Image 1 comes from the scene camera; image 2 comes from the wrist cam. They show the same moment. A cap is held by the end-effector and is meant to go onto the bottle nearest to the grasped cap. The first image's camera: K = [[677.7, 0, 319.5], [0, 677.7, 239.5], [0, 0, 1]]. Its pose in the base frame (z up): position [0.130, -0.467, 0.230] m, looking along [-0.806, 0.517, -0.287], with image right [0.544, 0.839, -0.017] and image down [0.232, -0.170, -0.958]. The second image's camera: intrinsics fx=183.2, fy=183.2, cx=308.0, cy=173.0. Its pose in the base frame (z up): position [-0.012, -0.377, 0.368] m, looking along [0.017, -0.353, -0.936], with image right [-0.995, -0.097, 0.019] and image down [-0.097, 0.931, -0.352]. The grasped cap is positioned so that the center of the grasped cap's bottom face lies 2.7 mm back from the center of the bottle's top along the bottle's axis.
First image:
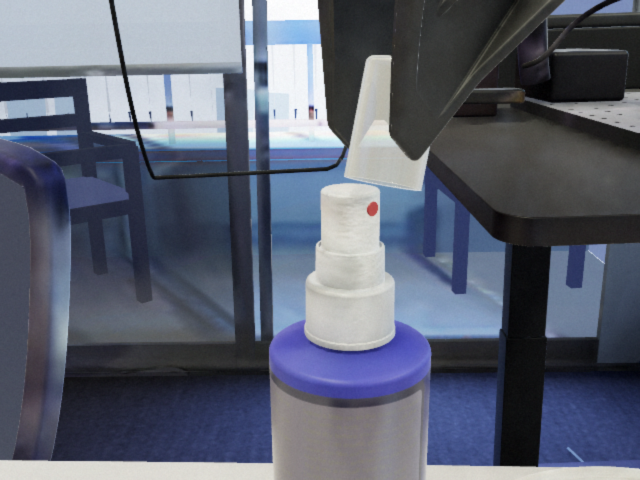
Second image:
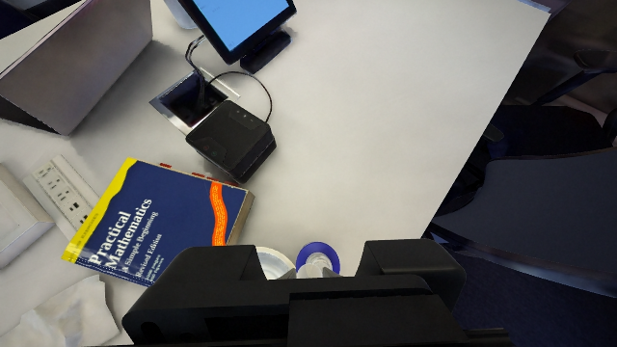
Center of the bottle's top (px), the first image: (350, 188)
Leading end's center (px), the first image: (382, 183)
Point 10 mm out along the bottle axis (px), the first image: (350, 154)
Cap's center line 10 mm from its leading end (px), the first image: (389, 148)
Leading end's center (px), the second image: (309, 277)
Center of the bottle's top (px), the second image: (321, 272)
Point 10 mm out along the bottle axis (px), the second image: (322, 274)
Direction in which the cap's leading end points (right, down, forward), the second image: [-0.01, 0.12, 0.99]
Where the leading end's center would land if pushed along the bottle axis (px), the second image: (309, 276)
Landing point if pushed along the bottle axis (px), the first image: (382, 193)

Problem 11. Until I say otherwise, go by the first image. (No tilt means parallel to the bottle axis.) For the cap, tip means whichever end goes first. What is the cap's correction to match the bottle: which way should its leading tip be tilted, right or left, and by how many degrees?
Right, 10.5 degrees

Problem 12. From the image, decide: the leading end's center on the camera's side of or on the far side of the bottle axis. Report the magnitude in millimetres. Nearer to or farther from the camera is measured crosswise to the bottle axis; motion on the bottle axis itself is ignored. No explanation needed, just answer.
Camera's side, 6 mm

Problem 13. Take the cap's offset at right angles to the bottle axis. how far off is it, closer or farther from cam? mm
closer, 6 mm

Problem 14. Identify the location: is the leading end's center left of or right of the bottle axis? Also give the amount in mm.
Right, 9 mm

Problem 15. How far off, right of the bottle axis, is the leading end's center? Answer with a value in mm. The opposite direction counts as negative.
+9

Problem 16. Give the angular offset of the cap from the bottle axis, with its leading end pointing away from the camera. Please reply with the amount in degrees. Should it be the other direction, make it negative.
-8.8

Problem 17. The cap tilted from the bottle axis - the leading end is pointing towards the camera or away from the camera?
Towards
